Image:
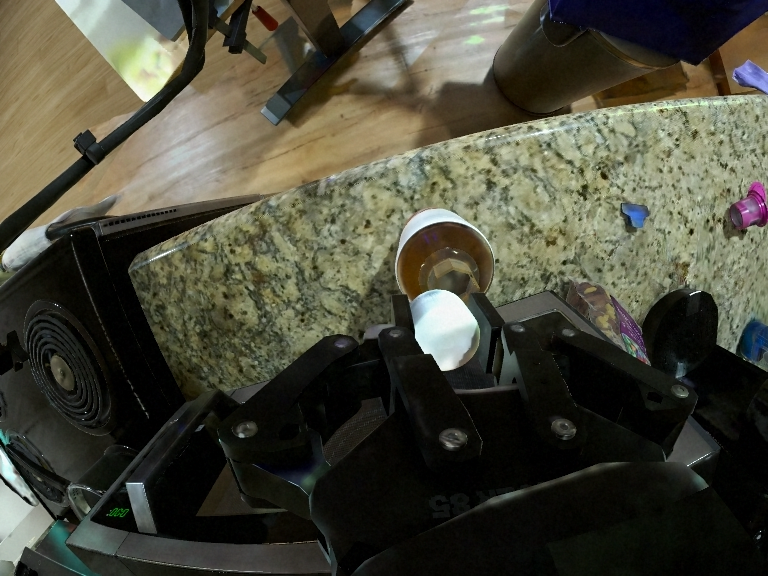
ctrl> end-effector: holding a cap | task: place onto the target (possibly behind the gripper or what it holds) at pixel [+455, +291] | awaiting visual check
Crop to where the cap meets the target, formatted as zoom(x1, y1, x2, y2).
zoom(360, 230, 510, 380)
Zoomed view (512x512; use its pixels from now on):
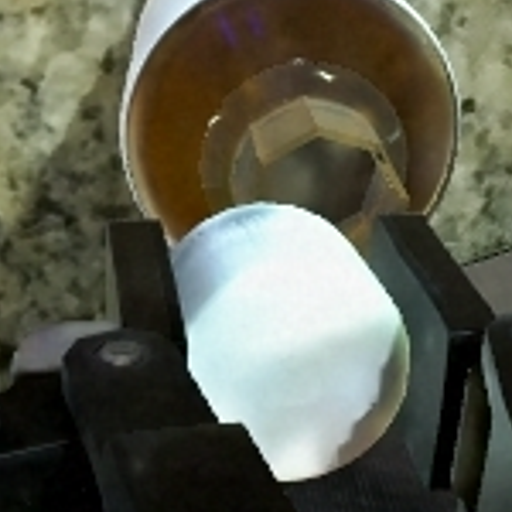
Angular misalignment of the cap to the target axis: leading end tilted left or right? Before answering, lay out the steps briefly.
Leading end at [260, 307]
20 mm back along its center line: [285, 371]
If it were straight, that would be at [272, 366]
The difference has a component of 12.0 px right
At about 8.12 px/mm, that's 12.0 / 8.12 = 1.5 mm
Its tail end leans asin(1.5 / 20) = 4° that way, so its leading end points left
Final answer: left
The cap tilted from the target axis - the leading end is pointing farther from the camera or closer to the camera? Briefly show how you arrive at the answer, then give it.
If it were straight, the cap would be seen about 22° from end-on
It's seen about 25° from end-on
Its tail end leans 25 - 22 = 3° farther from the camera, so its leading end points closer to the camera
Final answer: closer
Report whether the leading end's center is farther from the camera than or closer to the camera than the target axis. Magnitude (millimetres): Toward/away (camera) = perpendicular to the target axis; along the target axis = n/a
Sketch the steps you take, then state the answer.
Leading end at [260, 307], target at [325, 209]
Gap along the axis ≈ 14.2 mm
Pushed straight on, it lands at [254, 272]
Its miss has a component of 40.2 px farther from the camera
Scale that way ≈ 6.42 px/mm
Offset = 40.2 / 6.42 = 6.3 mm
Final answer: 6.3 mm farther
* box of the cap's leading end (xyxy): [152, 203, 366, 405]
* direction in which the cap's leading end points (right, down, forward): [-0.02, -0.31, 0.95]
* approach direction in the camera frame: [0.06, -0.28, 0.96]
